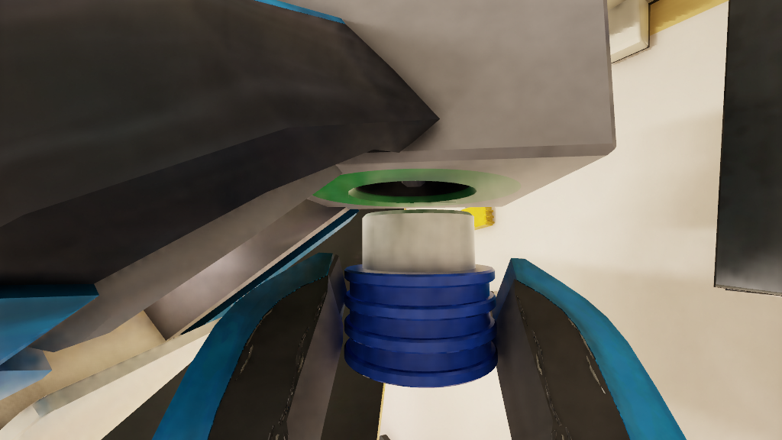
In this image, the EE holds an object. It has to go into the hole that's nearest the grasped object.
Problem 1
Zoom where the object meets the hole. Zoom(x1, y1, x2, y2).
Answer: zoom(230, 100, 540, 410)
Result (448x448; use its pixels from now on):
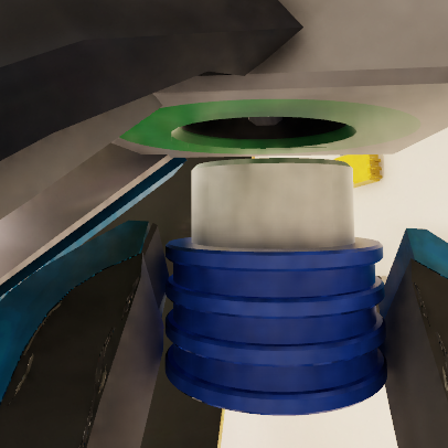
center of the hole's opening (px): (261, 134)
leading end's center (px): (270, 165)
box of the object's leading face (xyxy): [191, 157, 352, 172]
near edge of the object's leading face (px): (271, 157)
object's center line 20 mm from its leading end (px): (272, 265)
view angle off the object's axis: 84.8 degrees
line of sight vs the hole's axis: 80.3 degrees
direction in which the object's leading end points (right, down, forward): [-0.01, -1.00, 0.07]
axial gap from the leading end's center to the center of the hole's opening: 6.1 mm
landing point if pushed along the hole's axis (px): (270, 136)
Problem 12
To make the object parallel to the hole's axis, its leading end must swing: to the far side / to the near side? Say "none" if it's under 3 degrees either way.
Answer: none
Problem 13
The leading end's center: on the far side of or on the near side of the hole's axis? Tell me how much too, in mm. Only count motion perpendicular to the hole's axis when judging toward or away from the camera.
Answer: 1.8 mm to the far side
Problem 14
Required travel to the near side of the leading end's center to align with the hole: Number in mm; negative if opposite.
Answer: 1.8
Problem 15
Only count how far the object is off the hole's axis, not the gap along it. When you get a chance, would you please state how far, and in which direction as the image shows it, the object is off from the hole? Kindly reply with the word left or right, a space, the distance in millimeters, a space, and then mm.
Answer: right 1.7 mm
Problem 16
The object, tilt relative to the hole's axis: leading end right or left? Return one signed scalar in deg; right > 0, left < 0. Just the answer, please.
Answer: 0.4
